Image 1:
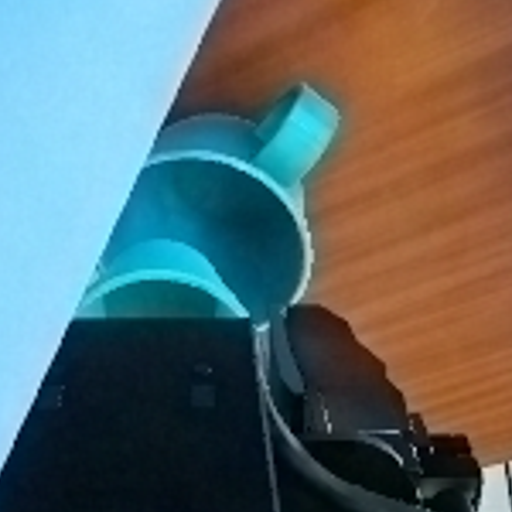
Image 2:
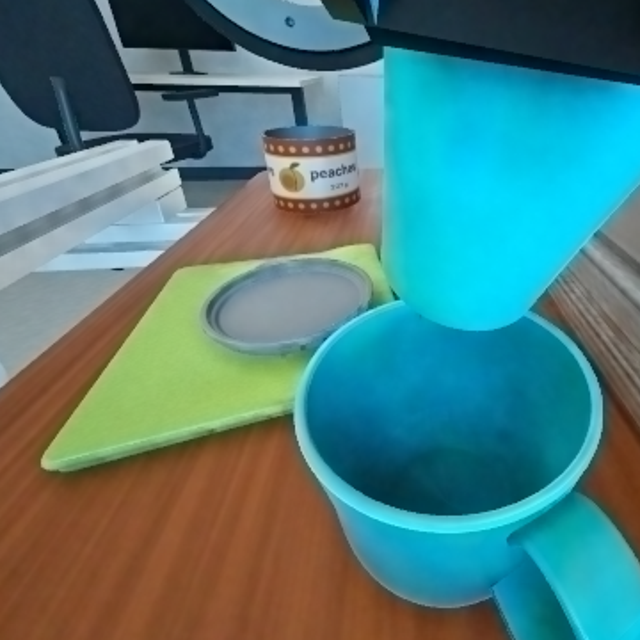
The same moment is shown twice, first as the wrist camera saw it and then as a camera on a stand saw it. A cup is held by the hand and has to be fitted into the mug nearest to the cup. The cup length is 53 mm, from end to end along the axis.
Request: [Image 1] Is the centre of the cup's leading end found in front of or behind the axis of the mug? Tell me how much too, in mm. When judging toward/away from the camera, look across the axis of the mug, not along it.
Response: 2 mm behind
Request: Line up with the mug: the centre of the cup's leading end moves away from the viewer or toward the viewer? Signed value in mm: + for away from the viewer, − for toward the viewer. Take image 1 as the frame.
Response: -2
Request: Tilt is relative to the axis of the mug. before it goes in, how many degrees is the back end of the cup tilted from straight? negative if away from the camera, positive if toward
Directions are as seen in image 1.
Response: +21°
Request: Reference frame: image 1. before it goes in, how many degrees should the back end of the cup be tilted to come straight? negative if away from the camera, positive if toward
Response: -21°
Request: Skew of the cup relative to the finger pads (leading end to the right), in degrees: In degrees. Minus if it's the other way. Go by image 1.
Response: -1
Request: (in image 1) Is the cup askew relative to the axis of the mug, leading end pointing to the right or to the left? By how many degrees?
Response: 5° left
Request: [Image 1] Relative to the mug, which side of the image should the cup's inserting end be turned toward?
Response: Right
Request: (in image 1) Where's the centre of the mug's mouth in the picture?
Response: (198, 253)
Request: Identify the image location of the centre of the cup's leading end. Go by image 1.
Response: (160, 299)
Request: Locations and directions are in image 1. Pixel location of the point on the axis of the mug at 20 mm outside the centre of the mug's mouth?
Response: (184, 297)
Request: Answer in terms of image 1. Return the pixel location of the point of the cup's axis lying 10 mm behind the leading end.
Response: (160, 311)
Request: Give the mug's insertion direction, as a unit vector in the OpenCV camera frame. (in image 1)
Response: [0.13, -0.52, 0.84]
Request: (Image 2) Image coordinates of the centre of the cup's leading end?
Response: (460, 266)
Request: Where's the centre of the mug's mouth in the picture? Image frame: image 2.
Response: (450, 370)
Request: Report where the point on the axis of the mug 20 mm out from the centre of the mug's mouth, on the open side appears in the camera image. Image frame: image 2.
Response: (452, 284)
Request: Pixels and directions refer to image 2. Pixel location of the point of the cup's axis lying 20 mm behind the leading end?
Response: (493, 180)
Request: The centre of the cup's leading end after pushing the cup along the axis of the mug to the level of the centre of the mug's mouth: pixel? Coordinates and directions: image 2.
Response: (457, 351)
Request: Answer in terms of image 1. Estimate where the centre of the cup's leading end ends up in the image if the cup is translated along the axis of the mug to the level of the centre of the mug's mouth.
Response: (176, 254)
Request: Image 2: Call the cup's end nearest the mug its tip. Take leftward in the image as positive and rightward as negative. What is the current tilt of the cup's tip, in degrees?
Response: 14°
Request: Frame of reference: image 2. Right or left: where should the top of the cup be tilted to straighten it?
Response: left
